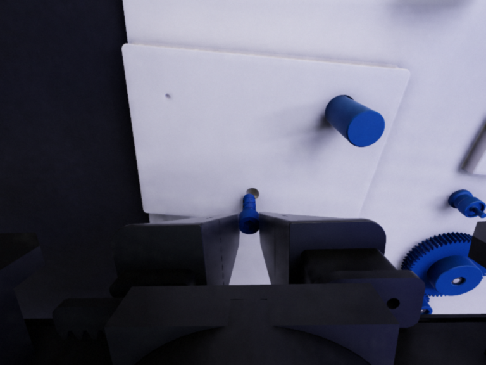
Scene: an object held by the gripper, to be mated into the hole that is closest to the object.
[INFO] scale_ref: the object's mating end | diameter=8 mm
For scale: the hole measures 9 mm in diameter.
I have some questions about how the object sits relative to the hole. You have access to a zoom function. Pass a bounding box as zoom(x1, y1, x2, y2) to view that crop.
zoom(210, 170, 310, 270)
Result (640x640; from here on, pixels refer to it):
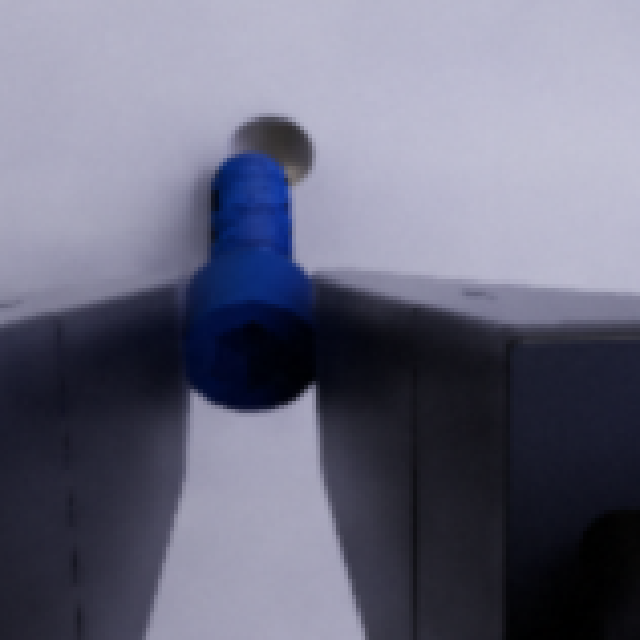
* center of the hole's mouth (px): (269, 155)
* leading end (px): (250, 185)
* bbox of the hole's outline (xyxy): [227, 118, 312, 192]
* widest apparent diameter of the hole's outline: 86 px
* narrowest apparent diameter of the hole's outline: 74 px
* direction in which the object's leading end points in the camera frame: [0.02, -0.47, 0.88]
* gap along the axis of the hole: 2.6 mm
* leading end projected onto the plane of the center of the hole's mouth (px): (250, 172)
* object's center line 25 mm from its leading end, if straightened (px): (248, 334)
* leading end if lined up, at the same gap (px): (269, 168)

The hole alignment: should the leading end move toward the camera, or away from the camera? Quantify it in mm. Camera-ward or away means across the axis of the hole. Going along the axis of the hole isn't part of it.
toward, 2.1 mm

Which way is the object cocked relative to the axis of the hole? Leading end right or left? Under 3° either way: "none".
none

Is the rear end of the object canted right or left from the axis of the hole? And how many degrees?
right, 0.6°
